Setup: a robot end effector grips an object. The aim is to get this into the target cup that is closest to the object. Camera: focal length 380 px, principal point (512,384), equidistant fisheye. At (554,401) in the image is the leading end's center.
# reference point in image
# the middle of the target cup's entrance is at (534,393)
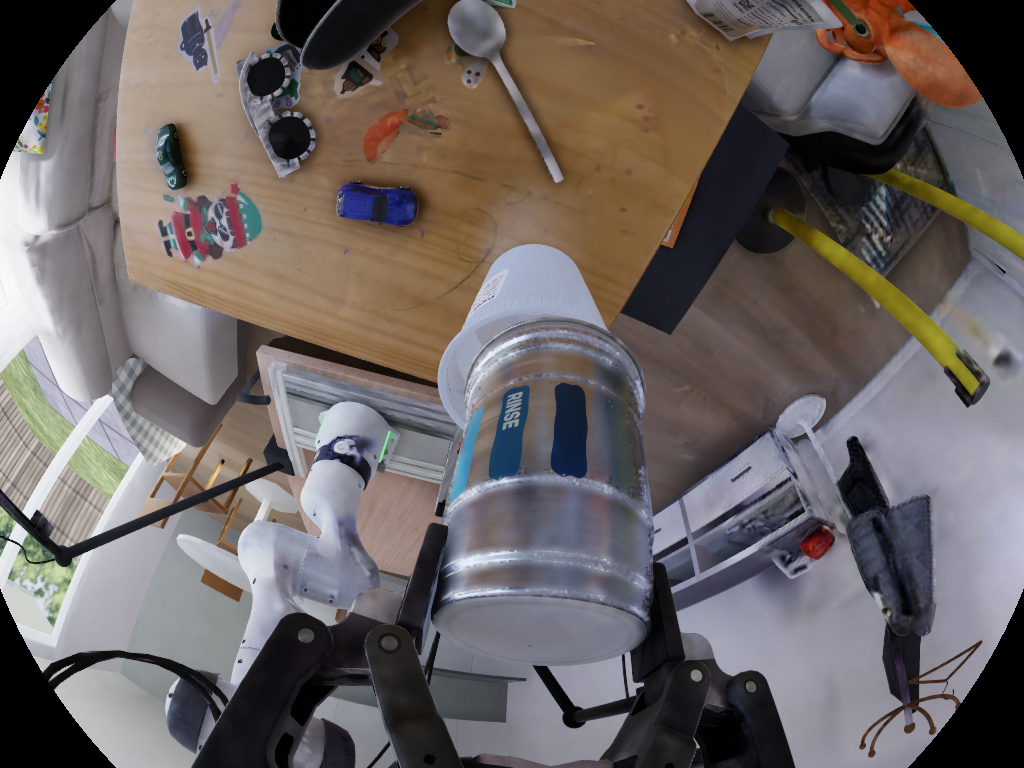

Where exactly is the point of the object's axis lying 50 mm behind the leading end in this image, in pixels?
(551,470)
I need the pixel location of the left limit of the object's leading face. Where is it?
(465,400)
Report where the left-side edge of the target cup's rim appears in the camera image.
(443,395)
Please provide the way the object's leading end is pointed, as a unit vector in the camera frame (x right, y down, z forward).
[0.11, -0.54, 0.84]
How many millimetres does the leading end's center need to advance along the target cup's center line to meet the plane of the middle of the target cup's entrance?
23.3 mm
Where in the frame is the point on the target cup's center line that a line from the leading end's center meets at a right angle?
(534,421)
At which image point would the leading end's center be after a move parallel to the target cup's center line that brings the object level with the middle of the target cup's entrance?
(553,373)
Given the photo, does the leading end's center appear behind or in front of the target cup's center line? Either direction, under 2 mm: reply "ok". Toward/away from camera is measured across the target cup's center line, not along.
in front
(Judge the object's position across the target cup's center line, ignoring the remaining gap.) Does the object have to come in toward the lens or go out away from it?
out
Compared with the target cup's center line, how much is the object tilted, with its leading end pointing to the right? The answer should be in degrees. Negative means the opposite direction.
3
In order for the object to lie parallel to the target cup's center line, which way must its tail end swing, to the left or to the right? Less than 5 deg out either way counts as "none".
none
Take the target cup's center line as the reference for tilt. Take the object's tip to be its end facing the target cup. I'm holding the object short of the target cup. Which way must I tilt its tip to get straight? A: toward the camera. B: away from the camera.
A
